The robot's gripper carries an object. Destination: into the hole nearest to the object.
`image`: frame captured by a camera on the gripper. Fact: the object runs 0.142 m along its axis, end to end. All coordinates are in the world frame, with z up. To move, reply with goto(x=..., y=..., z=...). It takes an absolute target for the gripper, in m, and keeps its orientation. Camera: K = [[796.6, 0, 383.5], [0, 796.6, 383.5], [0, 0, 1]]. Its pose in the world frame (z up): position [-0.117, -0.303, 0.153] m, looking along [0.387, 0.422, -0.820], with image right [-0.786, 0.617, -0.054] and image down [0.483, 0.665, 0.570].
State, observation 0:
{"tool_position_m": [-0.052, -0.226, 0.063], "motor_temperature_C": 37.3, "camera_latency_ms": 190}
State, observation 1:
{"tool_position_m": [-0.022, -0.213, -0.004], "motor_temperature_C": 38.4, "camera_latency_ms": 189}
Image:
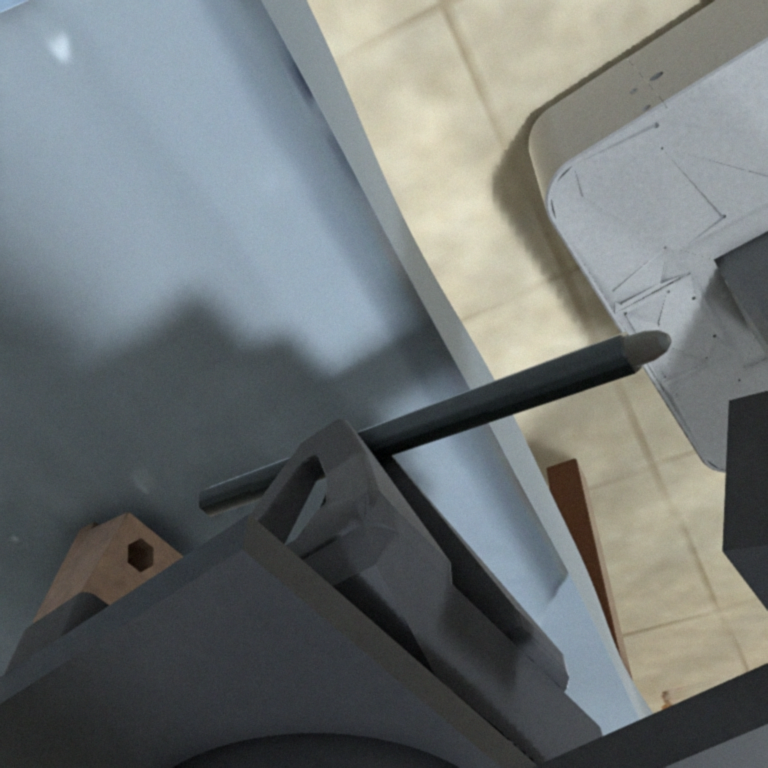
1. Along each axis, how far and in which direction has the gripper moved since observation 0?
[0.030, 0.013, -0.067]
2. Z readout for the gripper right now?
-0.004
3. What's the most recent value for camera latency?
189 ms
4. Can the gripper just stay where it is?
goto(x=-0.022, y=-0.213, z=-0.004)
